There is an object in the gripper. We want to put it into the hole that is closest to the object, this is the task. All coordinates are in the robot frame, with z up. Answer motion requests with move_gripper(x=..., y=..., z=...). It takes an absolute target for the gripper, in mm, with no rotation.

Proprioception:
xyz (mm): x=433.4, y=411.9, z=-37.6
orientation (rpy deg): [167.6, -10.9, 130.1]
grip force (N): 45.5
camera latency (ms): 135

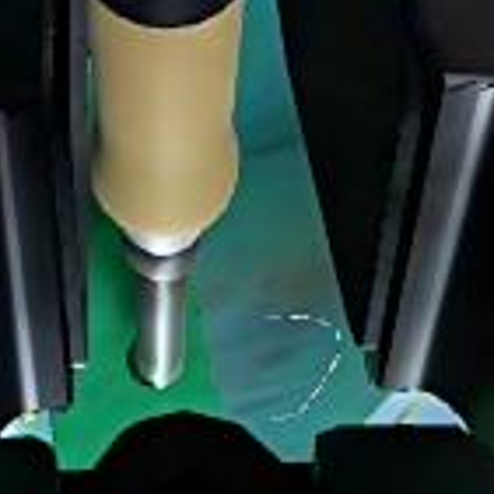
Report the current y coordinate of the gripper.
411.9 mm
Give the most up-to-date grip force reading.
45.5 N
